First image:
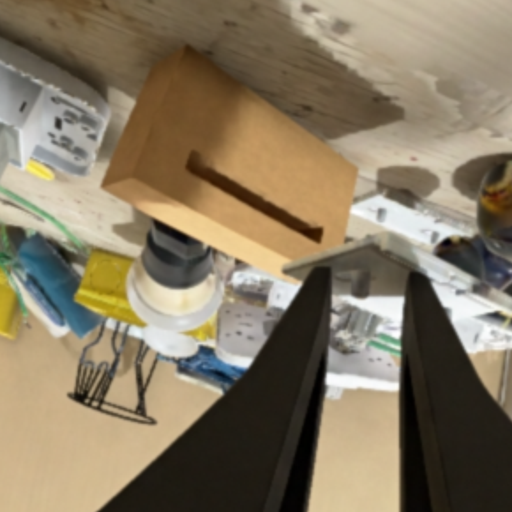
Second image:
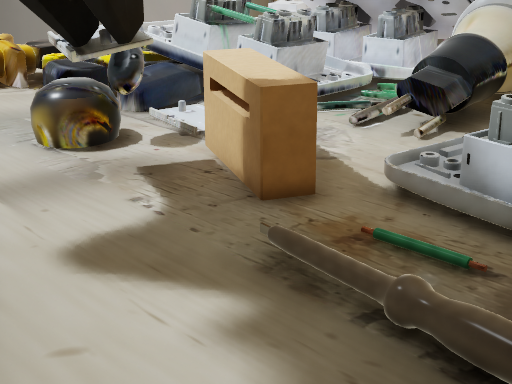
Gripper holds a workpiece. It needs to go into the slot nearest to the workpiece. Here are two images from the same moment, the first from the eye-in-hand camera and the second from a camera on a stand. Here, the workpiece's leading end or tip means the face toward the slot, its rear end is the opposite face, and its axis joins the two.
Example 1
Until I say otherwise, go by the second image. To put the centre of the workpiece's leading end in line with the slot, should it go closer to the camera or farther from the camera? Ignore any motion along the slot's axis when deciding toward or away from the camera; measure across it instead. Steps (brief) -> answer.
The second image: leading end at [136, 31], slot at [228, 97]
The first image: leading end at [356, 301], slot at [260, 201]
Let g be the gap along the axis, d the offset away from the second image's camera, and s the offset downward in the second image
s ≈ -24.7 mm
In the second image it looks 29.3 mm out along the axis: 0.96 g + 0.28 d + 0.01 s = 29.3
In the first image it looks 15.8 mm out along the axis: 0.64 g + 0.71 d + 0.28 s = 15.8
Solving: g = 29.1 mm, d = 5.8 mm
Final answer: closer

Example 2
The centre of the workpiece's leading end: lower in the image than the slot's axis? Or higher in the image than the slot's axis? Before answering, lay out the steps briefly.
Leading end at [136, 31], slot at [228, 97]
Gap along the axis ≈ 29.3 mm
Pushed straight in, it lands at [218, 26]
Its miss has a component of 71.1 px up in the image
Scale that way ≈ 2.88 px/mm
Offset = 71.1 / 2.88 = 24.7 mm
Final answer: higher

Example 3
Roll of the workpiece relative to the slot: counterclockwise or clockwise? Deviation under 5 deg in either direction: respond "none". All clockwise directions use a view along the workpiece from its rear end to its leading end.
none

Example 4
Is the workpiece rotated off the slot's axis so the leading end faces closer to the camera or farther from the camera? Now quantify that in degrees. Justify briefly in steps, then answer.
If it were straight, the workpiece would be seen about 79° from end-on
It's seen about 77° from end-on
Its rear end leans 79 - 77 = 2° closer to the camera, so its leading end points farther from the camera
Final answer: farther, 2 deg

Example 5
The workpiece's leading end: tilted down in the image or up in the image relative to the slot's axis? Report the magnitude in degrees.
up, 9 deg

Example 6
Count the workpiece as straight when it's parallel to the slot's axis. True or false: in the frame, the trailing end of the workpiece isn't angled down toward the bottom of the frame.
False

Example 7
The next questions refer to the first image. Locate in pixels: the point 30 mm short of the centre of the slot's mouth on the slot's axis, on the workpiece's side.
[348, 185]

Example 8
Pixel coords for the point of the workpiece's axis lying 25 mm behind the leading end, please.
[454, 277]

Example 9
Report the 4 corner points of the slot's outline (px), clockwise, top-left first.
[191, 148], [324, 226], [320, 245], [184, 169]

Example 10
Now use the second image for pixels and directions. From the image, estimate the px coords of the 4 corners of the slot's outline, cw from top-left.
[209, 76], [249, 104], [249, 121], [210, 91]

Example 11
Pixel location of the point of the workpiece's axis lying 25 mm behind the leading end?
[64, 47]

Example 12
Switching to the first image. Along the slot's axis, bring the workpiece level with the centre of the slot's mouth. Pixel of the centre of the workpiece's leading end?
[268, 300]
